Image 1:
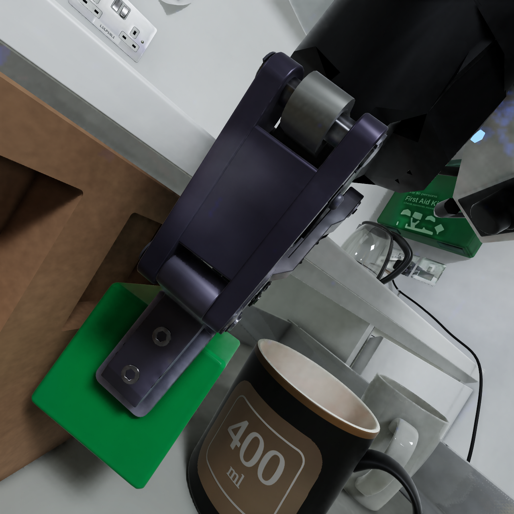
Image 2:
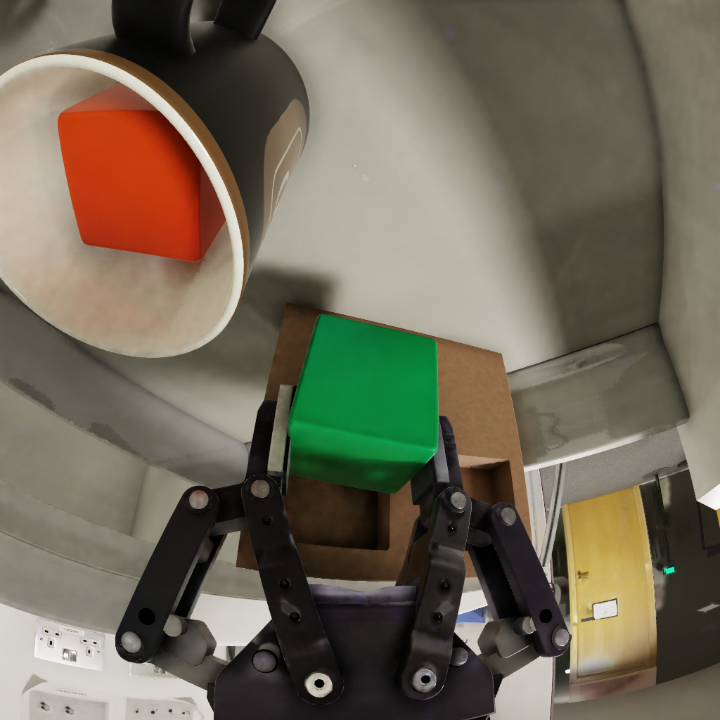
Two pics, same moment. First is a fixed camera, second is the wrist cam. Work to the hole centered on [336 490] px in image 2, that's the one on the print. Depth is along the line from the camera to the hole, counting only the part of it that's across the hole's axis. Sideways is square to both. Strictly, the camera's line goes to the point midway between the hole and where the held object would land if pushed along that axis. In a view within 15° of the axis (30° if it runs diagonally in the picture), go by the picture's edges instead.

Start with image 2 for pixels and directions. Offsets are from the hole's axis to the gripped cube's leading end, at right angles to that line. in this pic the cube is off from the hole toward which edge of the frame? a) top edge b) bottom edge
a

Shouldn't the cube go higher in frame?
No

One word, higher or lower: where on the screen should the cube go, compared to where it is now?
lower

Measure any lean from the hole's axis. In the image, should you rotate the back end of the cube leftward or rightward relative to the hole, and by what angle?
Rightward, 6°

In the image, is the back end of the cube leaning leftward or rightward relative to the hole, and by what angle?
Leftward, 6°

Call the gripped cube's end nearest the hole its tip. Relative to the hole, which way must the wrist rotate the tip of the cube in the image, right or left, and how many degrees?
Left, 6 degrees

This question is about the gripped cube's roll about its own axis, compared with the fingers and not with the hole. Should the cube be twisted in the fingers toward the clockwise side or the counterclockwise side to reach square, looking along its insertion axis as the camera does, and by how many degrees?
the counterclockwise side, 7 degrees

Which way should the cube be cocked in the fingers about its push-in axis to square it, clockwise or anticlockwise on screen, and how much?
anticlockwise, 7°

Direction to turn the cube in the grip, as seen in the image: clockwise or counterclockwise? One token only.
counterclockwise

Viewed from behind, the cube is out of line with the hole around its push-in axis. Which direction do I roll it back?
Counterclockwise

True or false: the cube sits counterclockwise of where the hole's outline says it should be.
False.

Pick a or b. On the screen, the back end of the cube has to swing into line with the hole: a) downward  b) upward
a

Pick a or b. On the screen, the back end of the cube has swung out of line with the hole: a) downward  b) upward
b

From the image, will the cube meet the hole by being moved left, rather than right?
Yes

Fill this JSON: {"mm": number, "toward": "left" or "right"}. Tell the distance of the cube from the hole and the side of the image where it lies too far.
{"mm": 4.5, "toward": "right"}

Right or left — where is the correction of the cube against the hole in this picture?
Left
